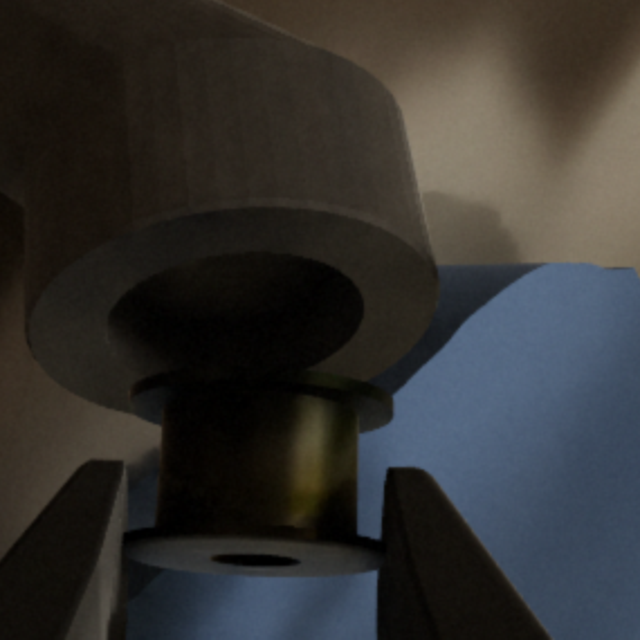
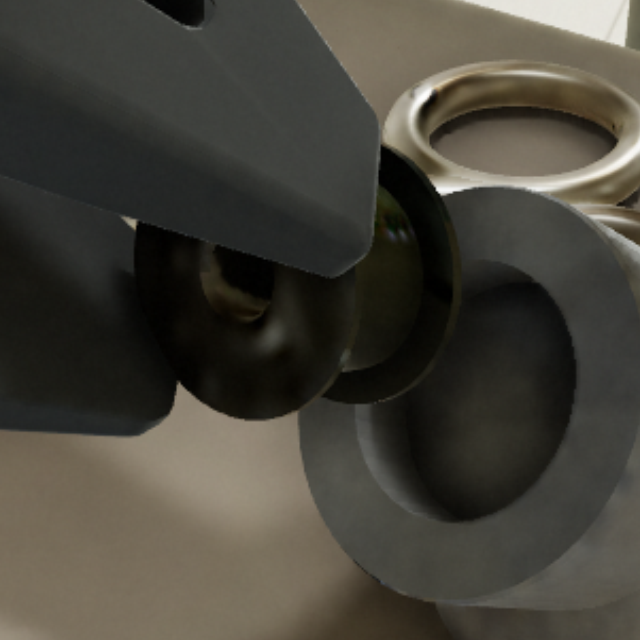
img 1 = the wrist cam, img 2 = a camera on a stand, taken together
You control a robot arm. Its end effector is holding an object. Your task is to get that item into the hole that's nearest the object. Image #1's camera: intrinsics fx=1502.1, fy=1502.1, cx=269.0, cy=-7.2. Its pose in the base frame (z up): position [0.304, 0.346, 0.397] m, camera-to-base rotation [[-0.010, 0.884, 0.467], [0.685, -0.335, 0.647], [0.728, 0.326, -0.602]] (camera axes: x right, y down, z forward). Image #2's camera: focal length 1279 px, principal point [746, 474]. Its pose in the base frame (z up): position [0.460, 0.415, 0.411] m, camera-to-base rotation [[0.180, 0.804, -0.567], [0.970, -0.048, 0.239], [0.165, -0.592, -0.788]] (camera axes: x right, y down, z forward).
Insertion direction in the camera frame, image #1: [-0.11, -0.74, 0.67]
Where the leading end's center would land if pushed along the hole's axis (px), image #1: [246, 275]
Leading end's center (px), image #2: [353, 271]

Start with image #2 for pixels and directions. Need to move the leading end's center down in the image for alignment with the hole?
Yes

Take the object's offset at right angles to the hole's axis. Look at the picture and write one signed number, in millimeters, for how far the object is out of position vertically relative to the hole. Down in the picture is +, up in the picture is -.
-6.0 mm
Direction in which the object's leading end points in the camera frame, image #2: [0.41, -0.16, 0.90]
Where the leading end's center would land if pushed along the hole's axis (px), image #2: [442, 306]
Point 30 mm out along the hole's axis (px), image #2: [168, 298]
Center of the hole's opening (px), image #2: [460, 389]
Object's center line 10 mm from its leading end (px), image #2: [255, 274]

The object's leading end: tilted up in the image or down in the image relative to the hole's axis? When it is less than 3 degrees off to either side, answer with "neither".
Up
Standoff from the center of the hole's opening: 0.0111 m
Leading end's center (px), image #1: [261, 399]
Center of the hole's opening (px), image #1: [235, 324]
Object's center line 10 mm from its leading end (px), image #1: [255, 535]

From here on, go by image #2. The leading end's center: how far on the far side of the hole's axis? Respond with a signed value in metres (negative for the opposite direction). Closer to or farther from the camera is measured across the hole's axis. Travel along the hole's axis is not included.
0.0047
